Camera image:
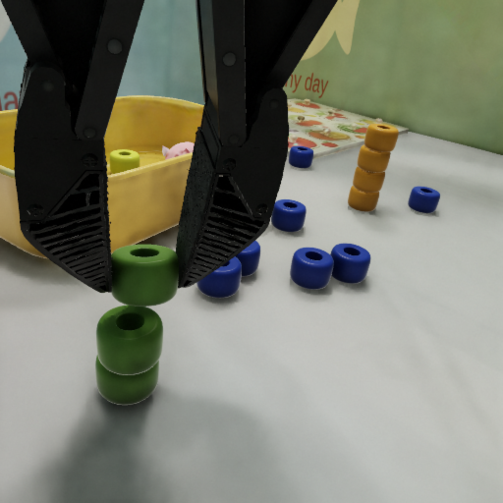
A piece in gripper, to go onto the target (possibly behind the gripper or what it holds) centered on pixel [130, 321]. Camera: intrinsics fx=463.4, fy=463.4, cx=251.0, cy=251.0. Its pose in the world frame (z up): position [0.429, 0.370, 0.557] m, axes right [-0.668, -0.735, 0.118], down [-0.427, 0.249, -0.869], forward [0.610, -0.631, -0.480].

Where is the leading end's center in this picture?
(144, 295)
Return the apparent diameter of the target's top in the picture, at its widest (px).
62
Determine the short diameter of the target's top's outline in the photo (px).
37
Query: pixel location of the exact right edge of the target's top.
(161, 320)
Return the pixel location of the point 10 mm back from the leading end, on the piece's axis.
(144, 273)
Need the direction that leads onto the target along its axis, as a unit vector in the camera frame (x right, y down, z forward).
[-0.12, 0.87, 0.48]
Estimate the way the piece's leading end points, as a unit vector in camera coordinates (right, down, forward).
[-0.07, 0.95, 0.30]
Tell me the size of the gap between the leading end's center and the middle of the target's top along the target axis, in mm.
10.6
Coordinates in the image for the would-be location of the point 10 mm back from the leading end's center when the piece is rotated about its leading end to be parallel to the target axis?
(144, 275)
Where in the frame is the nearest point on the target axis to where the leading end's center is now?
(130, 300)
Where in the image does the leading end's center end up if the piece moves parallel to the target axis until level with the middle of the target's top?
(144, 315)
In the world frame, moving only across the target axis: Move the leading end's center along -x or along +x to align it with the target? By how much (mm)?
0.4 mm -x
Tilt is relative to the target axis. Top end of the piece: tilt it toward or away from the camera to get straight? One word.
toward
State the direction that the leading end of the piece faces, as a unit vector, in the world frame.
[-0.18, 0.10, -0.98]
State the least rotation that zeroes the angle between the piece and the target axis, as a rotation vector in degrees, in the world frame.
[-6, -10, 0]
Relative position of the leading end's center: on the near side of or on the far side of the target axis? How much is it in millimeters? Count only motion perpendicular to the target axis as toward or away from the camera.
3.9 mm to the far side
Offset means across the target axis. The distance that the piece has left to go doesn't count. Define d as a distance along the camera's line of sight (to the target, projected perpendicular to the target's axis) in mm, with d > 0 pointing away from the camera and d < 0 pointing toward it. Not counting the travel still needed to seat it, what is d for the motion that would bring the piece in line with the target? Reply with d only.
-3.9
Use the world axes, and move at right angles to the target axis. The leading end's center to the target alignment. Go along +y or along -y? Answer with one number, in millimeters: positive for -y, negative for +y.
-7.1
